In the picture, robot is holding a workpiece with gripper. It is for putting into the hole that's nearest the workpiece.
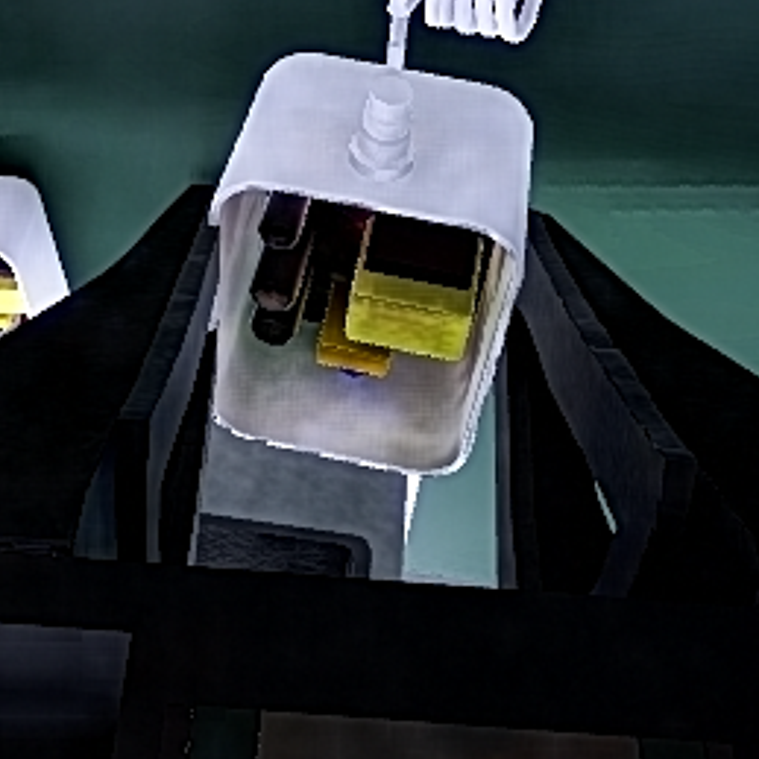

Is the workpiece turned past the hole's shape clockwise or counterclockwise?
clockwise
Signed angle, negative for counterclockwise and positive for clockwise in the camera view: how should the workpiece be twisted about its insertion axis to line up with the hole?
-5°
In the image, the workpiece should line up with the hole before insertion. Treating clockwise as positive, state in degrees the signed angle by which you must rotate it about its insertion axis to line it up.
-5°
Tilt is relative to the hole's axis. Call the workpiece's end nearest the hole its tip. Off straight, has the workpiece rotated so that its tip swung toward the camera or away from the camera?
Away from the camera
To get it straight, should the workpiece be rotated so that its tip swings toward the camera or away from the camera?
Toward the camera
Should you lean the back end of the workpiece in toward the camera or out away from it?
away
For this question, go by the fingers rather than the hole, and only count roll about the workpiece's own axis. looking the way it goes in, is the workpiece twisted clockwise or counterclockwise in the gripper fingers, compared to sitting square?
clockwise
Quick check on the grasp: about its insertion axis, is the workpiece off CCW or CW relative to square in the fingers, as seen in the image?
CW
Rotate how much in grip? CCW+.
+9°
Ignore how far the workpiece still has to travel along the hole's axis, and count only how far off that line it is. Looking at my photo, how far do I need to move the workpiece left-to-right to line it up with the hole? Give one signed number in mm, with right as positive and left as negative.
-11 mm
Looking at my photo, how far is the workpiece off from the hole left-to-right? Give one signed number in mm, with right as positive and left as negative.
+11 mm
